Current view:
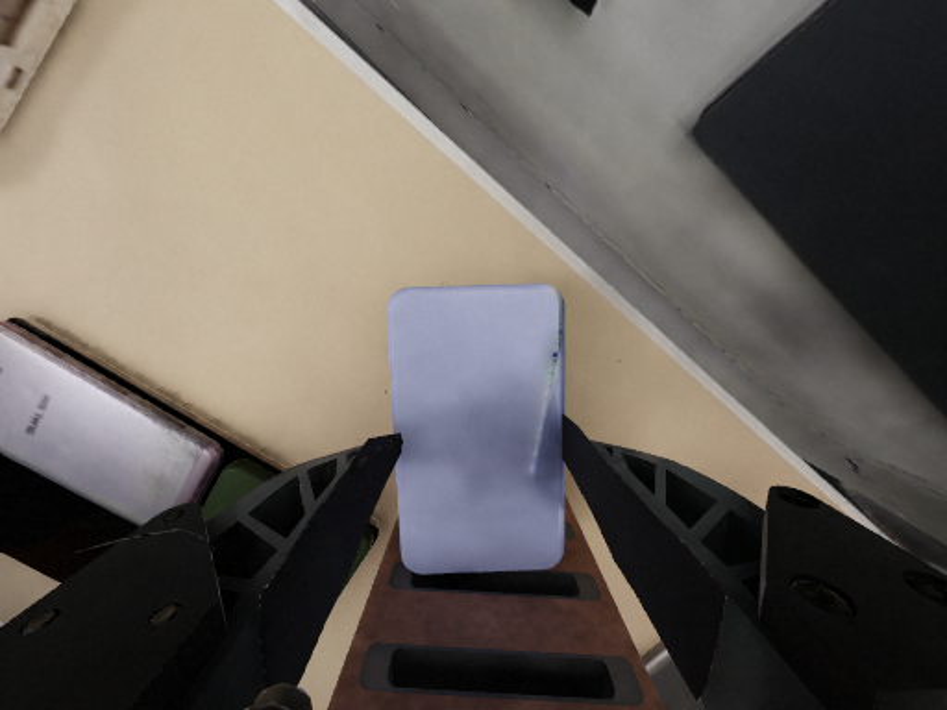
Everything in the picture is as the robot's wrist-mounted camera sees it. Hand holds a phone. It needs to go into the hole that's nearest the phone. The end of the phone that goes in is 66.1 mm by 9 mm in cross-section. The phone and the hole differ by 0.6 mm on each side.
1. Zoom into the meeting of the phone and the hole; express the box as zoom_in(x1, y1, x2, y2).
zoom_in(250, 120, 800, 670)
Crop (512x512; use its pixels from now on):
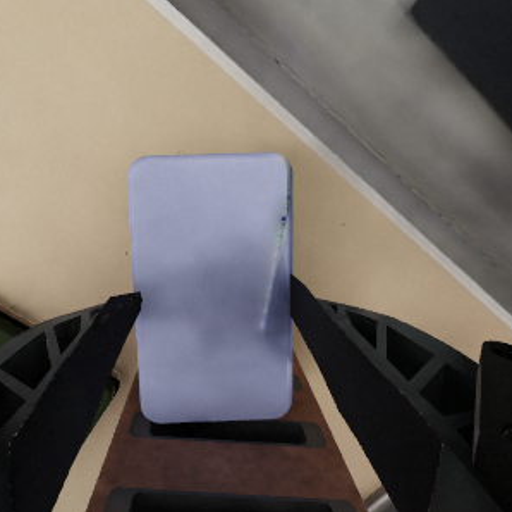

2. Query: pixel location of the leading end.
(216, 416)

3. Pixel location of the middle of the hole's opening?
(227, 429)

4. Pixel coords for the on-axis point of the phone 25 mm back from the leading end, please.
(215, 363)

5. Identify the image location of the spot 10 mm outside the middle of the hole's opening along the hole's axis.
(228, 408)

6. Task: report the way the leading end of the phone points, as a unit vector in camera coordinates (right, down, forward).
[0.03, 0.99, 0.11]

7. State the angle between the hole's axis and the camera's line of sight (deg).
45

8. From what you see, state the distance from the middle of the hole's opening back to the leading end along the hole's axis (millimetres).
2.3

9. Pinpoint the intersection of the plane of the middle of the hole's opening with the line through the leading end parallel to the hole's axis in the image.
(216, 420)

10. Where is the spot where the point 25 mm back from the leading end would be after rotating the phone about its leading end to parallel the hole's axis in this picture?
(220, 365)

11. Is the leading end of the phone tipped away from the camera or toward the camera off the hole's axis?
Toward

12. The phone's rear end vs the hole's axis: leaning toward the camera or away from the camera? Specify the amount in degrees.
2 deg away

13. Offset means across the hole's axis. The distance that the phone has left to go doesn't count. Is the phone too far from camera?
Yes

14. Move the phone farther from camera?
No

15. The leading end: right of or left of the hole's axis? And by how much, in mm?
5.1 mm left

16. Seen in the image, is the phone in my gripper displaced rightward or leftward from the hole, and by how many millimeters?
Leftward, 5.1 mm
